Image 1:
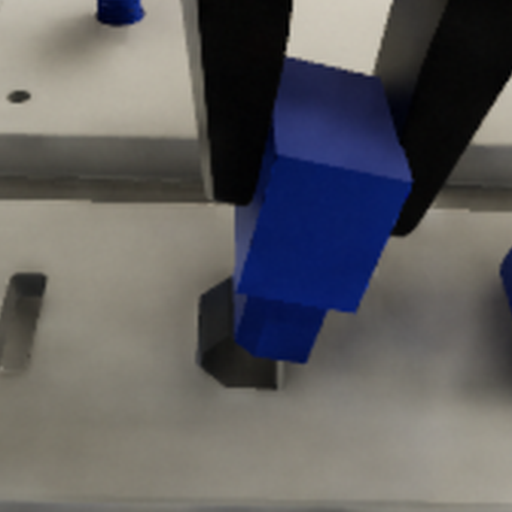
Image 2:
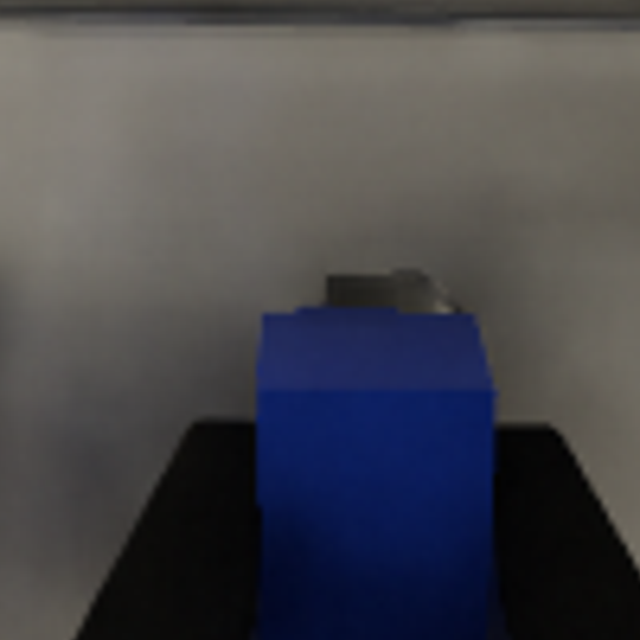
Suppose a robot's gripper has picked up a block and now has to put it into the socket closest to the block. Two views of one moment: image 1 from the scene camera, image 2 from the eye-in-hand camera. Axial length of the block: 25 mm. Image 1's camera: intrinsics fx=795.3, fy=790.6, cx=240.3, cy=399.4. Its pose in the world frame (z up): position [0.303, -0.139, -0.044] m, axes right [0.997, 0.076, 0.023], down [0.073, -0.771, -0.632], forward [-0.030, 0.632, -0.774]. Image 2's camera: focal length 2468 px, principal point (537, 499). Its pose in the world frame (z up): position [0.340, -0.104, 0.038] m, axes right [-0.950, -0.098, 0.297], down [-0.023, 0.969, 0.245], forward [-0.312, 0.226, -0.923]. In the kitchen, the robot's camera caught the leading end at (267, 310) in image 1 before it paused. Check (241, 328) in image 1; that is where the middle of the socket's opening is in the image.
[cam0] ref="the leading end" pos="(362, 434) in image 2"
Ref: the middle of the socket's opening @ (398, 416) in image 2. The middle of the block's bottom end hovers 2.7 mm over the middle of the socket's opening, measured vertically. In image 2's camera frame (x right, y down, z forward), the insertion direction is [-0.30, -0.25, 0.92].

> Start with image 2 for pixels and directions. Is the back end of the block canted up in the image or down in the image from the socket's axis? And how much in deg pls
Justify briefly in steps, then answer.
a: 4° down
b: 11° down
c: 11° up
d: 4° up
Leading end at (362, 434)
20 mm back along its center line: (371, 543)
If it were straight, that would be at (445, 514)
The difference has a component of 25.9 px down in the image
At about 17.39 px/mm, that's 25.9 / 17.39 = 1.5 mm
Its back end leans asin(1.5 / 20) = 4° that way, so its leading end points up in the image
So: a
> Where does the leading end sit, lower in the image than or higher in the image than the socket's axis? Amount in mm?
lower, 0.3 mm
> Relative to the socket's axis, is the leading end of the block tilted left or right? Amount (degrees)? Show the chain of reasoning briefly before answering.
Leading end at (362, 434)
20 mm back along its center line: (371, 543)
If it were straight, that would be at (445, 514)
The difference has a component of 72.7 px left
At about 17.57 px/mm, that's 72.7 / 17.57 = 4.1 mm
Its back end leans asin(4.1 / 20) = 12° that way, so its leading end points right
So: right, 12°
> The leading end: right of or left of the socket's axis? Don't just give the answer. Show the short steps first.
Leading end at (362, 434), socket at (398, 416)
Gap along the axis ≈ 2.7 mm
Pushed straight in, it lands at (352, 425)
Its miss has a component of 45.9 px left
Scale that way ≈ 15.23 px/mm
Offset = 45.9 / 15.23 = 3.0 mm
So: left
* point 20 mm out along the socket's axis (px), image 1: (246, 189)
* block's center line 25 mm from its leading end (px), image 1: (333, 114)
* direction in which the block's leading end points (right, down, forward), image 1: [-0.23, 0.68, 0.70]
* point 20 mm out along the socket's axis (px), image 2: (484, 492)
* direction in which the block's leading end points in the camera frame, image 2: [-0.09, -0.33, 0.94]
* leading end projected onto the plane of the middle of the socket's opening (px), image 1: (266, 326)
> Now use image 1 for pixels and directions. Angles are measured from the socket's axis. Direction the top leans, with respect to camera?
Away from the camera.
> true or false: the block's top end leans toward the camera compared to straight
false
